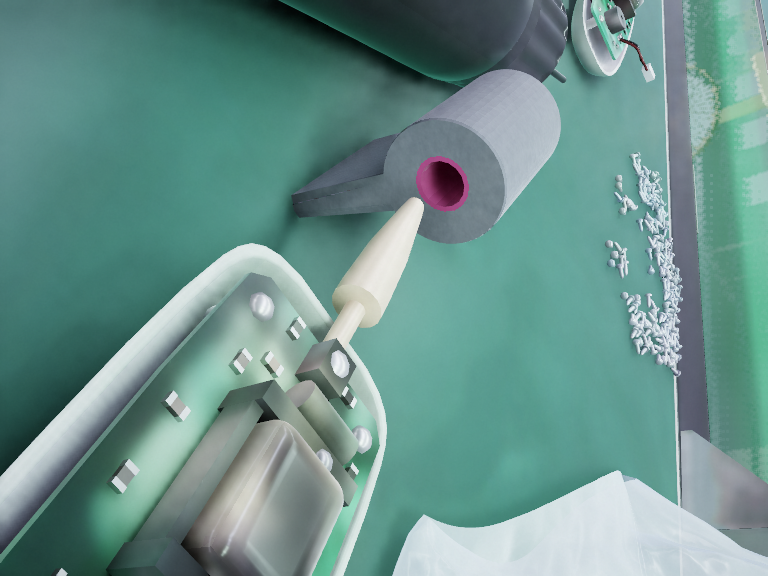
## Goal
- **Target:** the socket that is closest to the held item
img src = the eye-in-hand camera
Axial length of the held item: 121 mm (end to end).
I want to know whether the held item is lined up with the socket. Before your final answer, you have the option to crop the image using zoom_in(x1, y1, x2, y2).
zoom_in(320, 140, 510, 330)
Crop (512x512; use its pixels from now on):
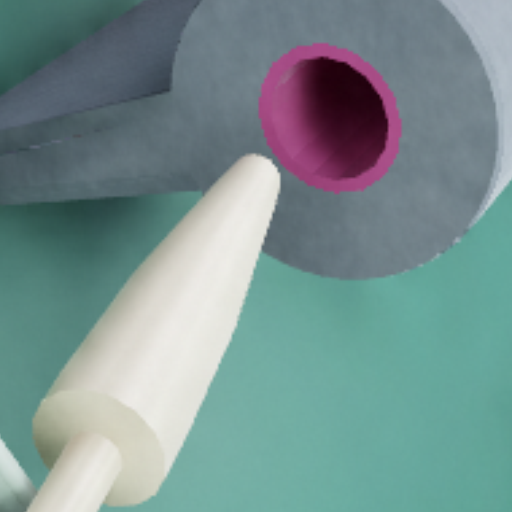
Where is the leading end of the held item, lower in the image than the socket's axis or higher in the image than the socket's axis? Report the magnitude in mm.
0 mm
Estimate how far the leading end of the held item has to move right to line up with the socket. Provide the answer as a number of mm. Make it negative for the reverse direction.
0
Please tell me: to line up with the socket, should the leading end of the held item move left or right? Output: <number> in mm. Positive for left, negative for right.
0
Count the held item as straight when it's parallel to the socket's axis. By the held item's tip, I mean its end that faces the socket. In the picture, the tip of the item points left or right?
left
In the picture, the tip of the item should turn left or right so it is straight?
right
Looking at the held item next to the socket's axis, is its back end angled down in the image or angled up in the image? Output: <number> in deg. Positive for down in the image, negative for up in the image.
8
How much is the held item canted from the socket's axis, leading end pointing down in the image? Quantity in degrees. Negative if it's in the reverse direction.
-8
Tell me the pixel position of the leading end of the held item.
(257, 176)
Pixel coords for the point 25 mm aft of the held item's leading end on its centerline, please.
(94, 455)
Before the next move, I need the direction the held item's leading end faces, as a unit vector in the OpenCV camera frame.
[0.32, -0.59, 0.74]
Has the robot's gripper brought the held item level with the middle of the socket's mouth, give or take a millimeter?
No
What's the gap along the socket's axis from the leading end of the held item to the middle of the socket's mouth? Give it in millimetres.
9 mm
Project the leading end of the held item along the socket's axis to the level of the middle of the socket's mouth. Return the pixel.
(322, 116)
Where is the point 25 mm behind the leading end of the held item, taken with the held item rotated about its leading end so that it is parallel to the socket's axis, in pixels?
(35, 379)
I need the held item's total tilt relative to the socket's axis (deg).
10°
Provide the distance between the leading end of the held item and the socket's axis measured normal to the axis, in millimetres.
0 mm
